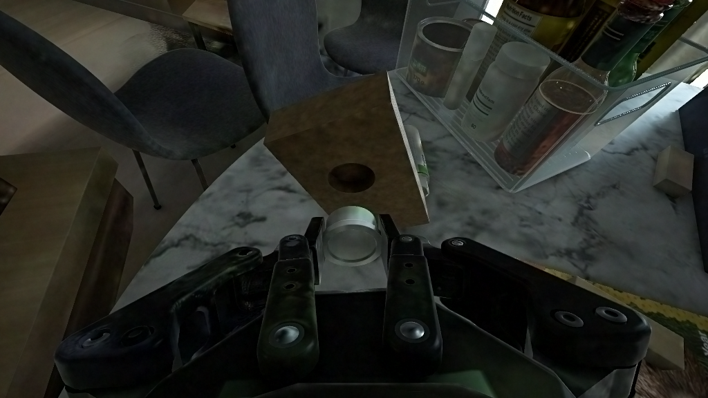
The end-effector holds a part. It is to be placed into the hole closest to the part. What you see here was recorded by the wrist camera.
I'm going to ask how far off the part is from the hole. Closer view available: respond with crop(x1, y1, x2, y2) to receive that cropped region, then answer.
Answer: crop(300, 160, 430, 290)
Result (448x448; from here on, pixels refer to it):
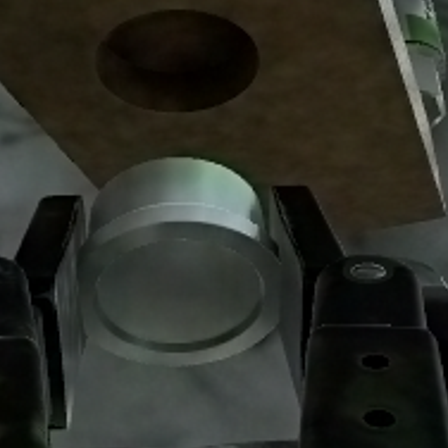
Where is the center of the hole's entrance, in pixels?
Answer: (177, 64)
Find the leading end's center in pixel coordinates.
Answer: (176, 221)
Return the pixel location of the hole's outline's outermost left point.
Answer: (94, 65)
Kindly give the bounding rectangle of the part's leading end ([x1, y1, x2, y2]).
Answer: [89, 156, 261, 278]
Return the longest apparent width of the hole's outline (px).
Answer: 165
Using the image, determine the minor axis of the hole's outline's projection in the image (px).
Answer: 102
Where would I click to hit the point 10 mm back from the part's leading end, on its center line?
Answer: (177, 265)
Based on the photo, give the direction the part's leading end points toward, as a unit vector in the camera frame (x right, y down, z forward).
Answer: [-0.04, -0.64, 0.77]
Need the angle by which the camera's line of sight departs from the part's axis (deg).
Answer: 45
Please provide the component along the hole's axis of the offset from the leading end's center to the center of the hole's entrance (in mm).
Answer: 33.2
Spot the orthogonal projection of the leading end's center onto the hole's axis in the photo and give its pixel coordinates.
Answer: (179, 220)
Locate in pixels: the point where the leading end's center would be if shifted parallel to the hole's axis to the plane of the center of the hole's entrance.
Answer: (174, 65)
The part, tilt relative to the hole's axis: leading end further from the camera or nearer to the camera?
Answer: further
